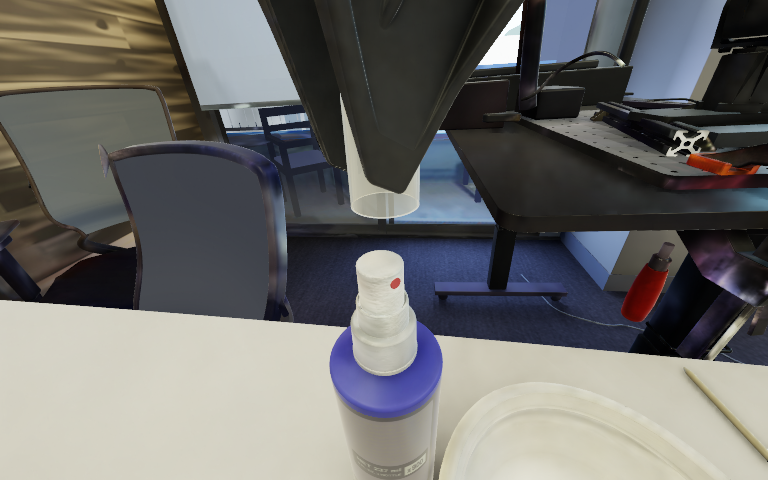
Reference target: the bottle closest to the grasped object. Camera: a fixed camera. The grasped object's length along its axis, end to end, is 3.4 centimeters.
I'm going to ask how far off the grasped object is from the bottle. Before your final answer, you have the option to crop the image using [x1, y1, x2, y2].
[320, 170, 460, 310]
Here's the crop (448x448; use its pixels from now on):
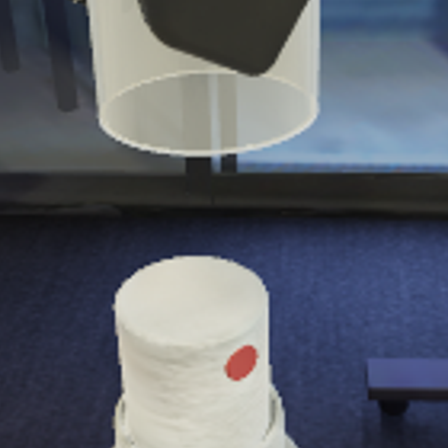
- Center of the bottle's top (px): (190, 294)
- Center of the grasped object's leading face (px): (208, 109)
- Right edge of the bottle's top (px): (268, 289)
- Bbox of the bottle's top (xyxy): [113, 253, 268, 342]
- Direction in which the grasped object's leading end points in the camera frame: [0.04, 0.87, 0.50]
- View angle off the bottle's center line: 56 degrees
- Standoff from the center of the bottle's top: 22 mm

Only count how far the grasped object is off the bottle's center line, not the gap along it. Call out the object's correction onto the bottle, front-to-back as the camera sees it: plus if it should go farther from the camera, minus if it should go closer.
-1 mm

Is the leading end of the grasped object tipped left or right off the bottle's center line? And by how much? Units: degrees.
Left, 1 degree
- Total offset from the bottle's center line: 3 mm
